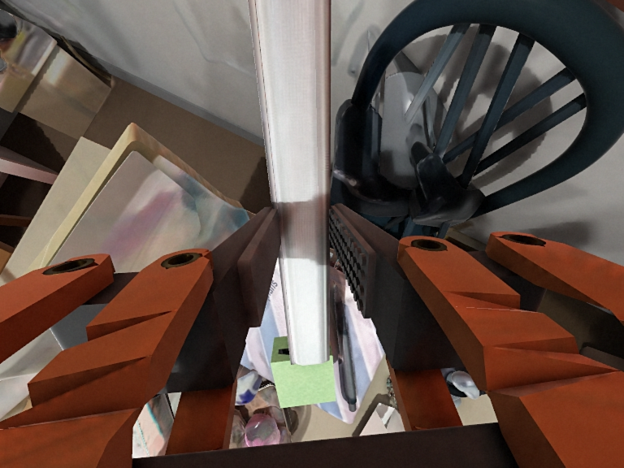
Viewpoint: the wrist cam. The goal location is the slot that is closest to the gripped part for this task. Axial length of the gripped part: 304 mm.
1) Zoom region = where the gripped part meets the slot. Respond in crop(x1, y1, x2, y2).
crop(220, 210, 400, 390)
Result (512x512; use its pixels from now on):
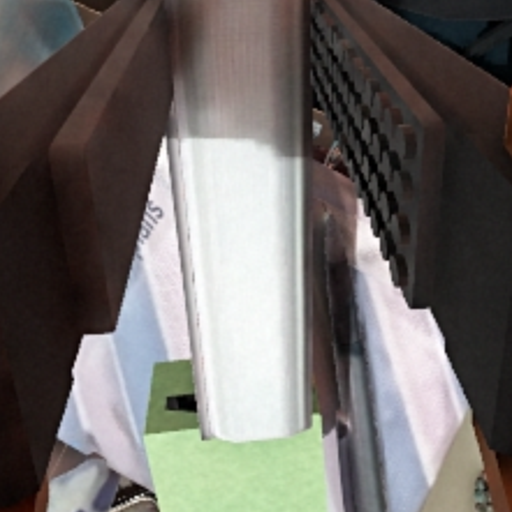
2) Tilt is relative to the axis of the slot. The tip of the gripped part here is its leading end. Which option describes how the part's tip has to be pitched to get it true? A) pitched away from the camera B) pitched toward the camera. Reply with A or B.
B
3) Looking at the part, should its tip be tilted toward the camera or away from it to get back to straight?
toward
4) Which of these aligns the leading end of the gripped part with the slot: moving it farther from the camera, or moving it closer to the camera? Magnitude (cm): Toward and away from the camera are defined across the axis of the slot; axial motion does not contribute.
farther, 1.51 cm
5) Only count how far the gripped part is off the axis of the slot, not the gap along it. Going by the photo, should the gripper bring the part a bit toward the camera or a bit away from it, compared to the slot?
A bit away from the camera, 15.1 mm.
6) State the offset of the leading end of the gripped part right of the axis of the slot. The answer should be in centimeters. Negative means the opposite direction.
0.61
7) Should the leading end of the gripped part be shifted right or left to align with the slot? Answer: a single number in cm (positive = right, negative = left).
-0.61
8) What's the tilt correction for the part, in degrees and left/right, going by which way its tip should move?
3° right
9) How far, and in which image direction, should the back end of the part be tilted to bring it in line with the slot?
3° to the left
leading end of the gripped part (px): (257, 434)
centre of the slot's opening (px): (230, 399)
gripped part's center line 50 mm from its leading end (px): (249, 300)
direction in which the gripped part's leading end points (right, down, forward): [0.03, 0.92, 0.40]
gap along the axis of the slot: 0.30 cm
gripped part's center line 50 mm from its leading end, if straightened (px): (238, 292)
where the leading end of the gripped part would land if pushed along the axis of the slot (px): (258, 442)
